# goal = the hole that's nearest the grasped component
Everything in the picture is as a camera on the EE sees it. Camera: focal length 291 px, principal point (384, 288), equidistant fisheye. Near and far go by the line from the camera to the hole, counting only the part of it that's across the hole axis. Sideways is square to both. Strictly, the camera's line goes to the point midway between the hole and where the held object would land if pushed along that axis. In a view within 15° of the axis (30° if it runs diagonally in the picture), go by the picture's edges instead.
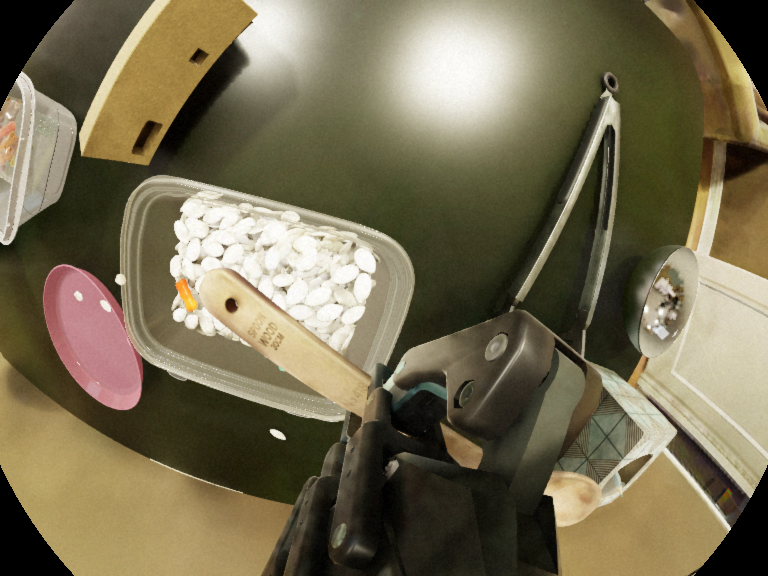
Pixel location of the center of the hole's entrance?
(146, 138)
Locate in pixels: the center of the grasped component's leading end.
(206, 278)
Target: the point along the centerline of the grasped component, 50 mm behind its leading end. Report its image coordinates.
(285, 342)
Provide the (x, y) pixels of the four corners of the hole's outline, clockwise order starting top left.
(147, 119), (163, 124), (146, 156), (129, 153)
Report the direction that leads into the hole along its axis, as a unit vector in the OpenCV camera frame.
[-0.65, -0.75, 0.06]
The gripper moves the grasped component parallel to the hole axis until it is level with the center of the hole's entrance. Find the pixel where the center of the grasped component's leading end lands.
(137, 141)
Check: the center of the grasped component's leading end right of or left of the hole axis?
Left
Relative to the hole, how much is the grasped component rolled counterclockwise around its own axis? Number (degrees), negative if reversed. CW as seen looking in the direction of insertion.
-9
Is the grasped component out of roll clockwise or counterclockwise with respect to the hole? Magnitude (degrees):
Clockwise, 9 deg
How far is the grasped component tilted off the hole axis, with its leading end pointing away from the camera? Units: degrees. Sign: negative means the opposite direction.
0
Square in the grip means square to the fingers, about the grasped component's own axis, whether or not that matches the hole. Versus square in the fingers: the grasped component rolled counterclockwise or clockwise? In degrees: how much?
Counterclockwise, 2 deg
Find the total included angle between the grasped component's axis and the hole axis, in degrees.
15 deg
